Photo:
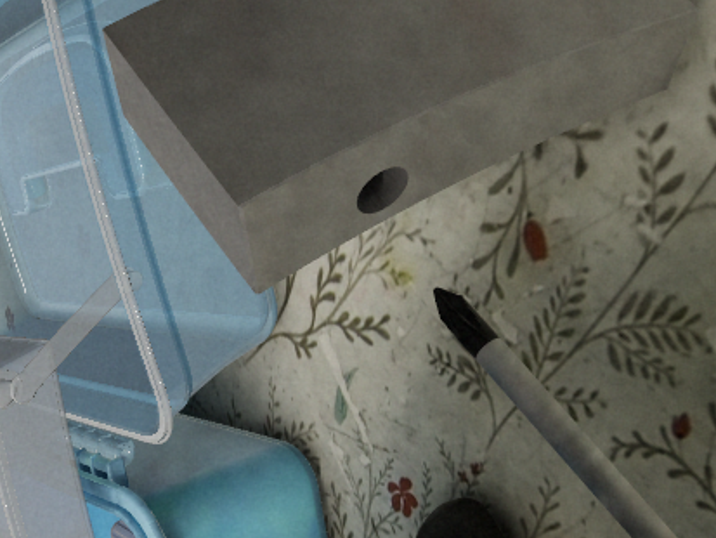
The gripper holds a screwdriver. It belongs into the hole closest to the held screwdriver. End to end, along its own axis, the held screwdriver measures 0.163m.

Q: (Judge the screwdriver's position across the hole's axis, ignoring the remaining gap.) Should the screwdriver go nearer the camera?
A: No
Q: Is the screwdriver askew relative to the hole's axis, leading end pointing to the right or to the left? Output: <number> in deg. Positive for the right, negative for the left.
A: 0
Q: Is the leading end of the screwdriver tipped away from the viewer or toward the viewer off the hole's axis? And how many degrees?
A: 1° toward
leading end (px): [435, 289]
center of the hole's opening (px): [382, 190]
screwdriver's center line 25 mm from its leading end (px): [528, 395]
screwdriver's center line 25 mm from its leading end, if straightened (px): [528, 394]
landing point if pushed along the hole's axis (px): [359, 202]
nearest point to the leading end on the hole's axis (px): [459, 275]
